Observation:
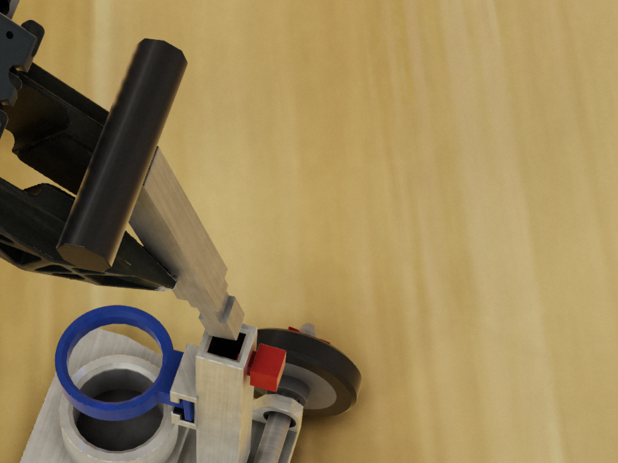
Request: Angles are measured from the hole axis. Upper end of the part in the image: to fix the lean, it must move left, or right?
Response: right

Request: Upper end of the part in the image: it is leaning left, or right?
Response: left

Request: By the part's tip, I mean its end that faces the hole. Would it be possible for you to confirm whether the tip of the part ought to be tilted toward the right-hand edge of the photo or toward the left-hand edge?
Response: It ought to be tilted toward the left-hand edge.

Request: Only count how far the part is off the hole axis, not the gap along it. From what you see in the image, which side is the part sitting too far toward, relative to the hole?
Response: The right

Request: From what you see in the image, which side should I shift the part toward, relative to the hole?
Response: The left

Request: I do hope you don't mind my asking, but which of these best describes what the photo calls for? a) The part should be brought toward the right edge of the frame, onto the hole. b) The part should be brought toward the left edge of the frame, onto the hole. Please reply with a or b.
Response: b

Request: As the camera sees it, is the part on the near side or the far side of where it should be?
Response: the far side
